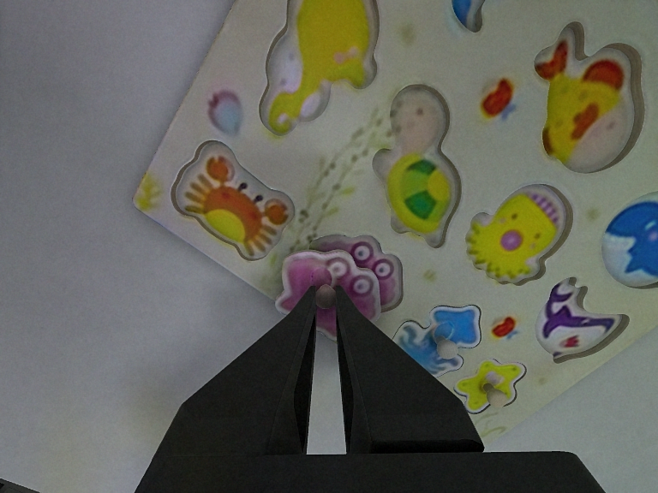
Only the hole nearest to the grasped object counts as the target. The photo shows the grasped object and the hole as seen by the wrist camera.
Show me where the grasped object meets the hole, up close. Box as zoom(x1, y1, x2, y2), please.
zoom(190, 130, 430, 370)
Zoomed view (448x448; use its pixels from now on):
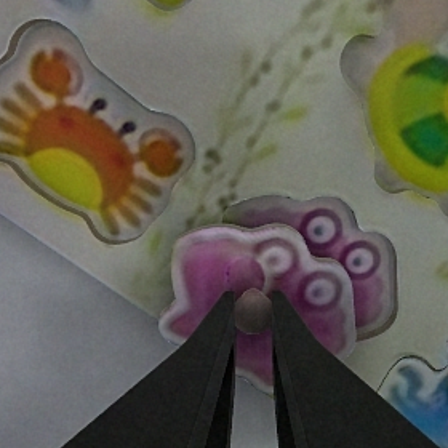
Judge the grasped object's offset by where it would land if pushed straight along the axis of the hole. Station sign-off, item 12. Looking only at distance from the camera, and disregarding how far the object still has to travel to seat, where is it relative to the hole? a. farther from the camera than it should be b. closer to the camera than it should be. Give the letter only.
a
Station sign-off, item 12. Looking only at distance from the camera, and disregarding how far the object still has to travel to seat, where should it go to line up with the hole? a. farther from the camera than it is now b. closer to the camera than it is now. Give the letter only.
b
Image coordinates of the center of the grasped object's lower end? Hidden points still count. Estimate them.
x=259, y=303
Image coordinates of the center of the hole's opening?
x=306, y=278
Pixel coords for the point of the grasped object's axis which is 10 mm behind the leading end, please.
x=260, y=320
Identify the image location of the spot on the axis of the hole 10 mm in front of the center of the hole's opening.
x=311, y=293
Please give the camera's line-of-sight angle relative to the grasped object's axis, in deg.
29
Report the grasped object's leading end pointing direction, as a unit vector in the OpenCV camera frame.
[-0.03, -0.29, 0.96]
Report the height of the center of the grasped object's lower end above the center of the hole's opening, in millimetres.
3.4
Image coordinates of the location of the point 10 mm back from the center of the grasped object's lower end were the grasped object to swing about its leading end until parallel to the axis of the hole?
x=260, y=320
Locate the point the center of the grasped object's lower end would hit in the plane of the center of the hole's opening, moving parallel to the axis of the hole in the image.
x=259, y=298
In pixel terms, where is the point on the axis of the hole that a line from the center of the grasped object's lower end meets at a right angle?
x=307, y=282
